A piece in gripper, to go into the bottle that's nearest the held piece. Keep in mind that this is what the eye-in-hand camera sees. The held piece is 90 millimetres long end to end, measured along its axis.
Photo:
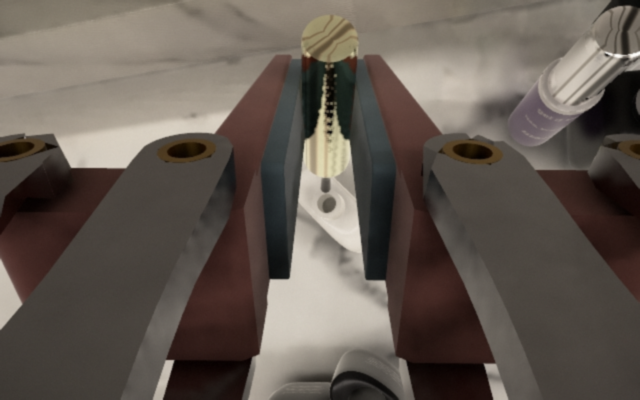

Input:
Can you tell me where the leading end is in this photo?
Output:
[325, 187]
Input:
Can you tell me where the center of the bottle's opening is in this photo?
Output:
[326, 203]
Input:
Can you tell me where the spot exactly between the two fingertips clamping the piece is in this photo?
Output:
[327, 100]
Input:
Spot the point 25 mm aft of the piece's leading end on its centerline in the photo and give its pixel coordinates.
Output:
[326, 164]
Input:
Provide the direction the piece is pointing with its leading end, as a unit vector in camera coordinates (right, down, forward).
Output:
[0.00, 0.26, 0.97]
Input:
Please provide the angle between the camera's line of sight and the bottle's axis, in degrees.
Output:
11.8
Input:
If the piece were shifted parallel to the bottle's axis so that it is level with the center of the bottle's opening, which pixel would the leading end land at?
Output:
[325, 187]
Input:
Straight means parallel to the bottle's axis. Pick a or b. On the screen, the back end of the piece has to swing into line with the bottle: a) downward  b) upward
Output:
a
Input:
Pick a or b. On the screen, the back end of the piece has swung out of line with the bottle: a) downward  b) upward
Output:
b
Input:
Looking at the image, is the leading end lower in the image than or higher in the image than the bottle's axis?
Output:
Higher
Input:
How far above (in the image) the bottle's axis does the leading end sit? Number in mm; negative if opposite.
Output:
5.9
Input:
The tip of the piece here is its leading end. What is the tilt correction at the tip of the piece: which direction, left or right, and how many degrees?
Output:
Right, 10.6°
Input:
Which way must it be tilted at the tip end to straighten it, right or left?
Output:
right
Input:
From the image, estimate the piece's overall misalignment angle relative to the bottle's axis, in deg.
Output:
13.7
